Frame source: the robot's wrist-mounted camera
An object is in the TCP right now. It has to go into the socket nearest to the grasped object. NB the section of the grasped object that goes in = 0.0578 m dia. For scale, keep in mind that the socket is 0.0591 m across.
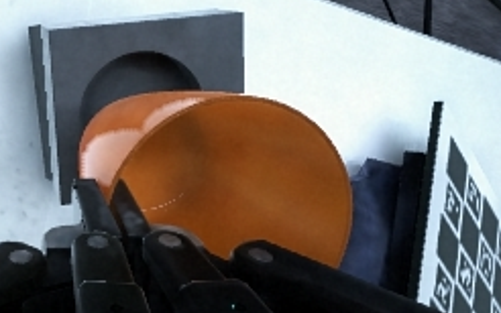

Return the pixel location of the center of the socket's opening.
[142, 113]
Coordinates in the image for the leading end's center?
[133, 151]
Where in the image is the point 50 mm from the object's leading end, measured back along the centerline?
[184, 192]
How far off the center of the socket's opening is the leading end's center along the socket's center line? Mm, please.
Can't tell exactly at this size: about 0 to 26 mm. A closer look would settle it.
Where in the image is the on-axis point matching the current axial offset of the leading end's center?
[155, 124]
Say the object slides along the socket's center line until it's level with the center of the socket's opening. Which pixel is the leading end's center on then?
[121, 138]
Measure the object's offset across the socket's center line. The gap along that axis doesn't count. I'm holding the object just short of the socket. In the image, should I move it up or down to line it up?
up
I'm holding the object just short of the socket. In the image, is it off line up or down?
down
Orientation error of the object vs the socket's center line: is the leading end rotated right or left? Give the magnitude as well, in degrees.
Left, 5°
